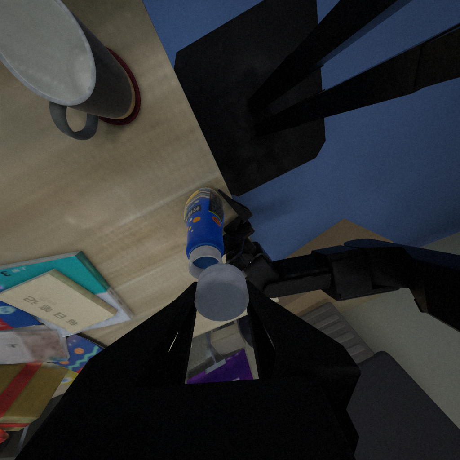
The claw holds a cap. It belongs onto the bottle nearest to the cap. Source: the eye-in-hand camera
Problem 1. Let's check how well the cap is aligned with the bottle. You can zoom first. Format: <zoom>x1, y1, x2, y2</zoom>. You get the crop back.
<zoom>170, 230, 270, 330</zoom>
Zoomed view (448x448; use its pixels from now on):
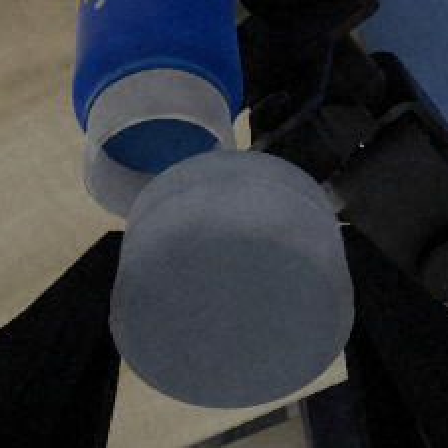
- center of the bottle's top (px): [161, 171]
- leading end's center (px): [232, 239]
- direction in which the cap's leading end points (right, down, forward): [-0.06, -0.33, 0.94]
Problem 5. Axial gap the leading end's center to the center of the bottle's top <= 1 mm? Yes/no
no
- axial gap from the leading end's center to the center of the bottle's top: 24 mm
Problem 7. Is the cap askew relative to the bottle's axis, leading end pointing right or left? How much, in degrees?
right, 6°
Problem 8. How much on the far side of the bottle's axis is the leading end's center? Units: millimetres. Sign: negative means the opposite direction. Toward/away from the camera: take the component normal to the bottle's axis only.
-3
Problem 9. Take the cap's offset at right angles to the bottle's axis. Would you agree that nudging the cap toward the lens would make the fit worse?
Yes
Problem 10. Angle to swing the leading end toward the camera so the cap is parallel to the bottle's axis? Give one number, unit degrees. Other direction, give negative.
10
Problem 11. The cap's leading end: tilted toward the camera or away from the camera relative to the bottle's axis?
away
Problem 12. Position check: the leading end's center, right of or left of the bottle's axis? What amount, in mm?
right, 13 mm
